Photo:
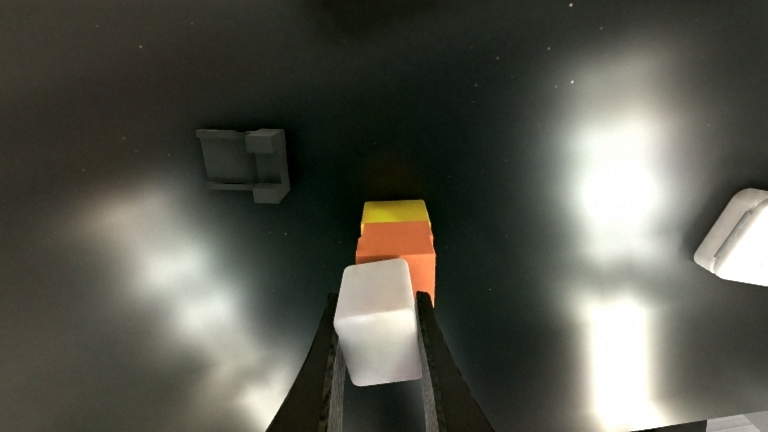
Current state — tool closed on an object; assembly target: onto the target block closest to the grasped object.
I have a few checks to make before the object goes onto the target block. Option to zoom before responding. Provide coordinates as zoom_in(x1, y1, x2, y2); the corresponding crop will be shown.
zoom_in(260, 160, 460, 360)
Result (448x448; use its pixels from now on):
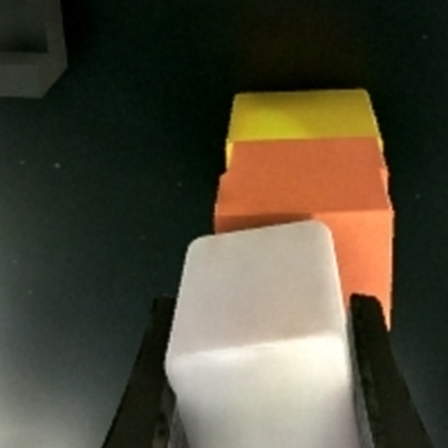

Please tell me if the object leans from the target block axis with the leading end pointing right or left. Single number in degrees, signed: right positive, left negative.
-1

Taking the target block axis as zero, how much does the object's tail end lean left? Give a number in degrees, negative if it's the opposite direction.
-1

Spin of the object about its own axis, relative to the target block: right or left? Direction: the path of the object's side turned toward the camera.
left

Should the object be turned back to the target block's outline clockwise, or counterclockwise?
clockwise

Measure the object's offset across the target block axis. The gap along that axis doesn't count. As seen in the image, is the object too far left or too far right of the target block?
Too far left

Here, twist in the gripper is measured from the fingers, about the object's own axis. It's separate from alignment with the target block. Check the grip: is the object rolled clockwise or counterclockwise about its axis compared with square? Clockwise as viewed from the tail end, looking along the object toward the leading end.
counterclockwise

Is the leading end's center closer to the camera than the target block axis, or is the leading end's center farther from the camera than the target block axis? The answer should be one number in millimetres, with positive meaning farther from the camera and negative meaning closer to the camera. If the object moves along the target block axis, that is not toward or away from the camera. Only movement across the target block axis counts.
-0.2

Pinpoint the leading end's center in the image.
(271, 297)

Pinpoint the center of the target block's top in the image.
(305, 290)

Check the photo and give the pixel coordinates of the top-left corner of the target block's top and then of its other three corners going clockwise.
(211, 214), (394, 208), (390, 359), (225, 363)

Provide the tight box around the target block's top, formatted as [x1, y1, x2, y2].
[211, 208, 394, 363]

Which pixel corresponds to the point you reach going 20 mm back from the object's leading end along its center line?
(271, 374)

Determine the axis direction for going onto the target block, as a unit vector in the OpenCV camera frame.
[0.01, -0.41, 0.91]

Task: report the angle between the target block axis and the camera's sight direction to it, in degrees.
37

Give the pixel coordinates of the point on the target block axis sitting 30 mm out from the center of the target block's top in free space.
(310, 411)

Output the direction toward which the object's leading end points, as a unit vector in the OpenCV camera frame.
[0.00, -0.41, 0.91]

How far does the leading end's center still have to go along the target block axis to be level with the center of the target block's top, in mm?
2.4 mm

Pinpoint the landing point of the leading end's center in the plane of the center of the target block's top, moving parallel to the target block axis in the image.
(272, 289)

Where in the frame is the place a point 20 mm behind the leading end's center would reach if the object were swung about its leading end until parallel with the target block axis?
(269, 374)
